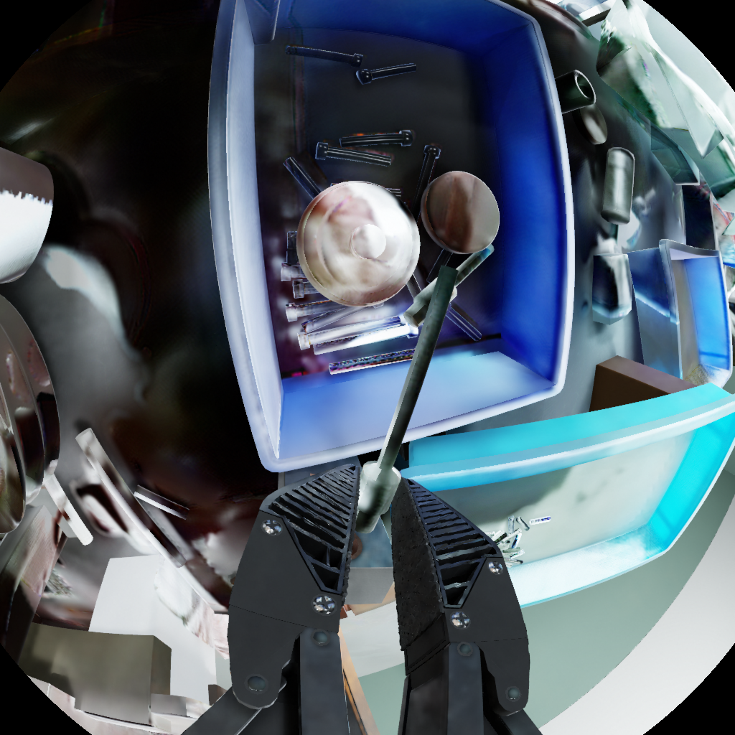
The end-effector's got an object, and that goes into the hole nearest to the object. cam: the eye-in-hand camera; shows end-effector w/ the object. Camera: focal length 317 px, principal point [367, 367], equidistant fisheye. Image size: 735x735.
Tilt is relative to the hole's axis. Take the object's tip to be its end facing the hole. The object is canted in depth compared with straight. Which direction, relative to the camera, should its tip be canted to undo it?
Toward the camera
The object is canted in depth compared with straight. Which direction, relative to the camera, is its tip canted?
Away from the camera
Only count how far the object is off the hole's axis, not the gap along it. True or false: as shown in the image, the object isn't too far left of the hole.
True
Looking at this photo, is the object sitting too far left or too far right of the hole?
It's sitting too far right.
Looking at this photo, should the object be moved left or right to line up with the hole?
It should be moved left.
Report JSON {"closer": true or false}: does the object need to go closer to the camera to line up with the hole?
{"closer": true}
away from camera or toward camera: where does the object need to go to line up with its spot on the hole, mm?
toward camera, 8 mm
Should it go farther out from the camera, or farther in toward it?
Farther in toward the camera, 8 mm.
